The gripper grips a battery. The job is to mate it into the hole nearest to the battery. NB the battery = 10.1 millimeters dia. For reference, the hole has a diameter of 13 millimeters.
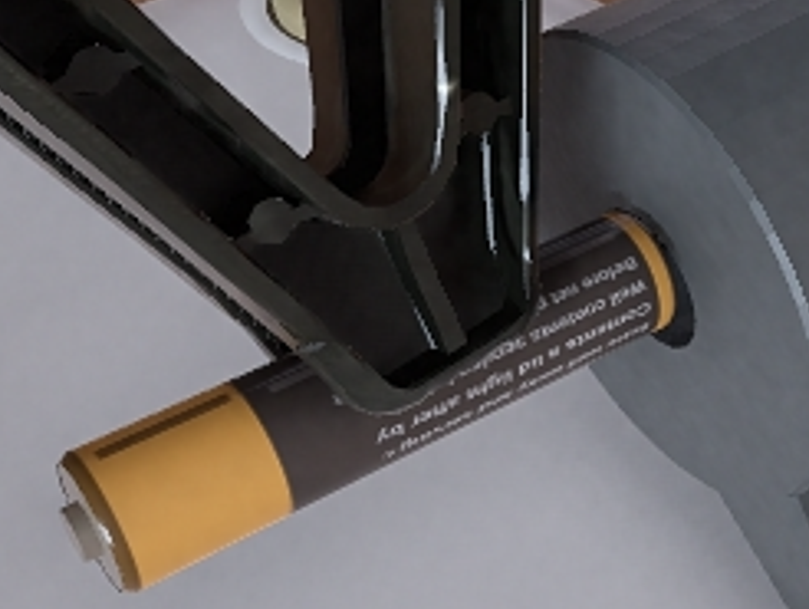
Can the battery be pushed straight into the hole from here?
No. Tilt the battery's back end 3 degrees down in the image, pivoting on its leading end. Move the battery 1.0 mm down in the image and 3.4 mm away from the camera. Then guide it straight in.
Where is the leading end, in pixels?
(644, 266)
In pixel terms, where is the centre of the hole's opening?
(646, 279)
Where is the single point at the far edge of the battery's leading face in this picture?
(620, 279)
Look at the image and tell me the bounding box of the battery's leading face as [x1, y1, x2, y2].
[607, 207, 682, 323]
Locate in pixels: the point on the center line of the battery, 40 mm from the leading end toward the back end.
(147, 500)
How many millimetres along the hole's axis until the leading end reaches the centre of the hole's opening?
1.1 mm
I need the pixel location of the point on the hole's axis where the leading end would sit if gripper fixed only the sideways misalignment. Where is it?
(635, 285)
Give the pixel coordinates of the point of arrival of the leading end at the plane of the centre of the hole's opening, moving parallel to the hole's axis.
(655, 260)
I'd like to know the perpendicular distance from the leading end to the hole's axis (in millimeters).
3.5 mm
